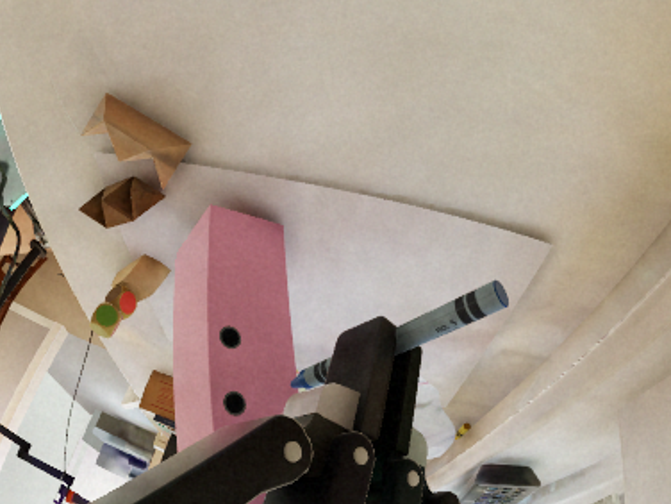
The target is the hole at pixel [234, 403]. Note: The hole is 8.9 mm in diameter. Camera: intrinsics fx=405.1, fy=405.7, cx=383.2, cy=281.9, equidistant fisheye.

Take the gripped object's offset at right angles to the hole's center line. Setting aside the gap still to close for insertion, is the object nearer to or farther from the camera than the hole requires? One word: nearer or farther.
farther
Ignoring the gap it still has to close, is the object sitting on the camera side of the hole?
No
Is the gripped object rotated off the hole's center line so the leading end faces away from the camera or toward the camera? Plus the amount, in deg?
Toward, 5°
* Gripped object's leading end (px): [292, 385]
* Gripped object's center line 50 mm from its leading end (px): [386, 345]
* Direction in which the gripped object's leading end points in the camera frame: [-0.74, 0.41, 0.54]
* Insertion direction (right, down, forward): [-0.69, 0.40, 0.60]
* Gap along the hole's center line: 29.3 mm
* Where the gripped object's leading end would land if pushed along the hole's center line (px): [258, 398]
